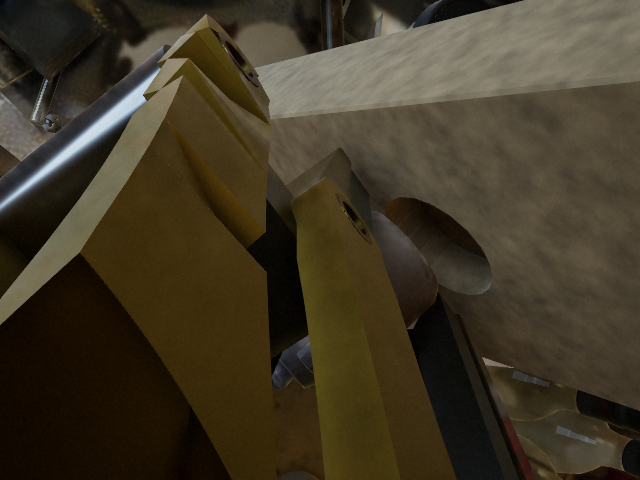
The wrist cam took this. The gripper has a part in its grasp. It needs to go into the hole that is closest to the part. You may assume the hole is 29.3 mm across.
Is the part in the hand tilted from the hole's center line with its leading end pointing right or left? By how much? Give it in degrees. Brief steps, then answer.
Leading end at (395, 248)
10 mm back along its center line: (363, 278)
If it were straight, that would be at (367, 279)
The difference has a component of 3.9 px left
At about 4.59 px/mm, that's 3.9 / 4.59 = 0.8 mm
Its rear end leans asin(0.8 / 10) = 5° that way, so its leading end points right
Final answer: 5° right
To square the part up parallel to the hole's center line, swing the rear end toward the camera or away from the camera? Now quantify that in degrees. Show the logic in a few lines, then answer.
Leading end at (395, 248)
10 mm back along its center line: (363, 278)
If it were straight, that would be at (367, 279)
The difference has a component of 2.8 px away from the camera
At about 1.66 px/mm, that's 2.8 / 1.66 = 1.7 mm
Its rear end leans asin(1.7 / 10) = 10° that way, so its leading end points toward the camera
Final answer: 10° toward
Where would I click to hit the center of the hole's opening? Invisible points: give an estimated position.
(435, 247)
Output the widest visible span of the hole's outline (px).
131
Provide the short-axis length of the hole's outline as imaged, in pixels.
61
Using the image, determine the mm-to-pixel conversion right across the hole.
4.5
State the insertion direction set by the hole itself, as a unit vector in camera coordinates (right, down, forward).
[0.66, -0.66, 0.36]
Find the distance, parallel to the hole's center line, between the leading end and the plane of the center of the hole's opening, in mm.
7.2 mm
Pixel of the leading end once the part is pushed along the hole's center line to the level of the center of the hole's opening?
(415, 227)
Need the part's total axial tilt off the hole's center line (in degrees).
11
